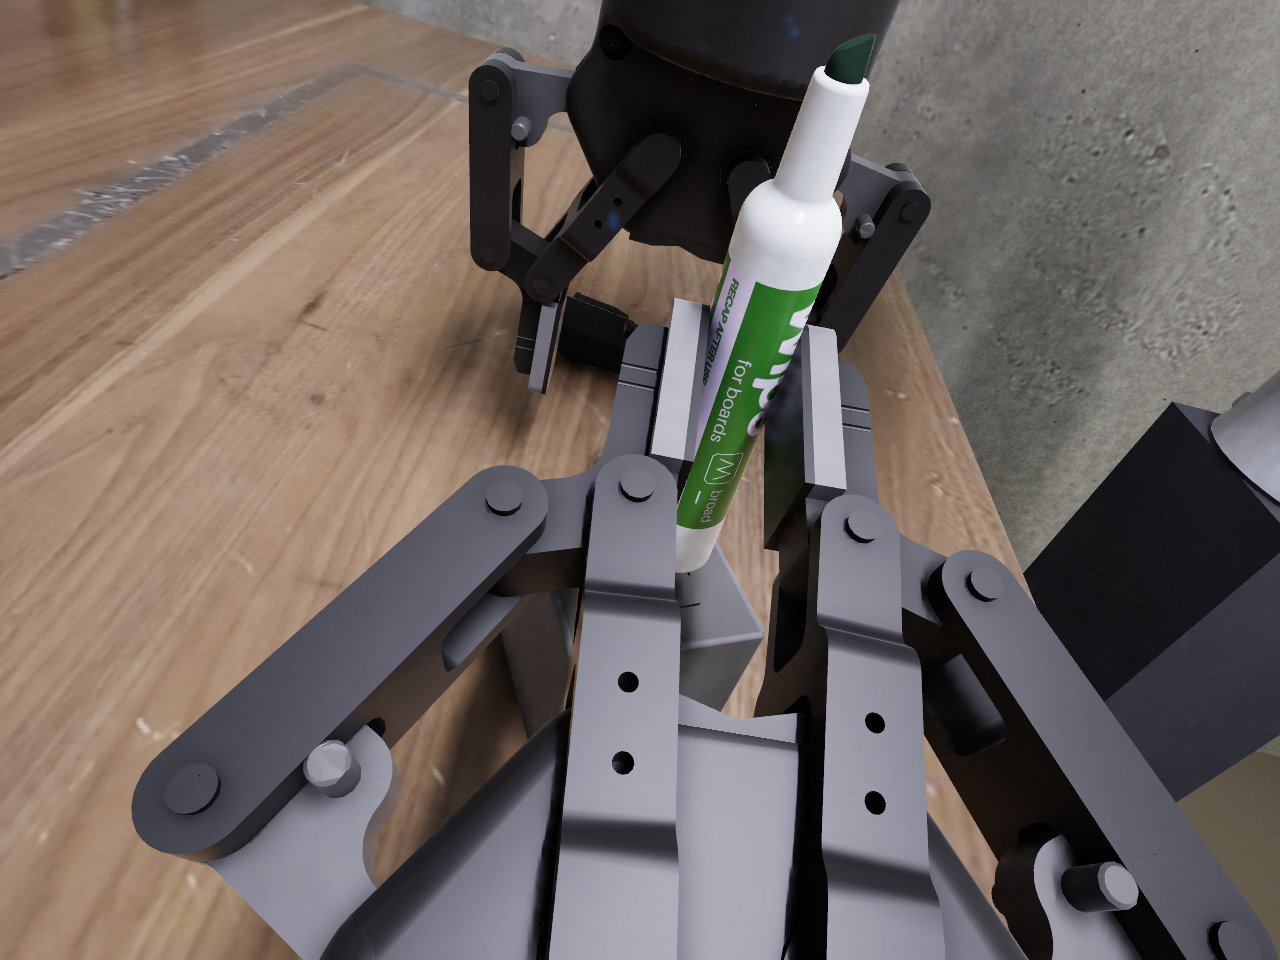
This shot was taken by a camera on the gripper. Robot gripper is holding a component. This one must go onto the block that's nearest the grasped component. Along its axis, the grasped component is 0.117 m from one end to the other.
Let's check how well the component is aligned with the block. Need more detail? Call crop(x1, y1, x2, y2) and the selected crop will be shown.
crop(370, 260, 880, 770)
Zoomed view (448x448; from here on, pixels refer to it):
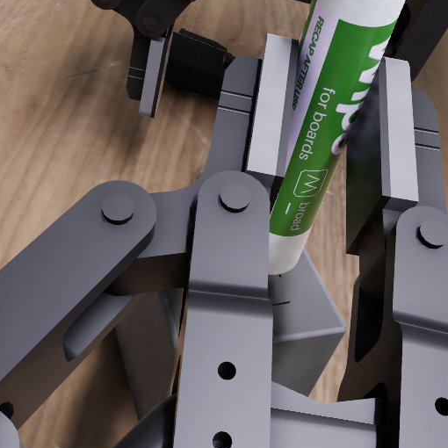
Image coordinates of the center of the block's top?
[237, 270]
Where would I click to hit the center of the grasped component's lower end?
[268, 248]
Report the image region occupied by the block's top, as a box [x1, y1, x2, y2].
[133, 205, 349, 356]
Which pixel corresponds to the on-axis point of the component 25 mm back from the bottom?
[288, 192]
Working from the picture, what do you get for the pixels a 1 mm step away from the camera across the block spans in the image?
2.4
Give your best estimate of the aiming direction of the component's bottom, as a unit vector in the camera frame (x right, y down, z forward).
[-0.17, 0.63, 0.76]
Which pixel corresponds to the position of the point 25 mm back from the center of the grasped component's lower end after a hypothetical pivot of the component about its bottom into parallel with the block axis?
[294, 182]
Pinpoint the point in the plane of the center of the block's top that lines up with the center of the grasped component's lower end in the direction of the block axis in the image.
[253, 286]
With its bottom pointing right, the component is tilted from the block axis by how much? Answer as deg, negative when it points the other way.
+1
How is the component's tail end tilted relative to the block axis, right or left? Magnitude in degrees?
Left, 1 degree
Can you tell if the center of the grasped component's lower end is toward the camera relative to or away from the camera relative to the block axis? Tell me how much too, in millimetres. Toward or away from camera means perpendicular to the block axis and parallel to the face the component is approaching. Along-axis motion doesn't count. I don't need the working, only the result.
Toward, 4.1 mm
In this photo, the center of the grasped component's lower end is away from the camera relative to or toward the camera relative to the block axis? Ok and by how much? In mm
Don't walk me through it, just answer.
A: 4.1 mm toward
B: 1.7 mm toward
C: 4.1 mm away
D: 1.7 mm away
A
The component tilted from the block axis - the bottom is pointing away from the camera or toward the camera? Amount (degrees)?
Away, 10 degrees
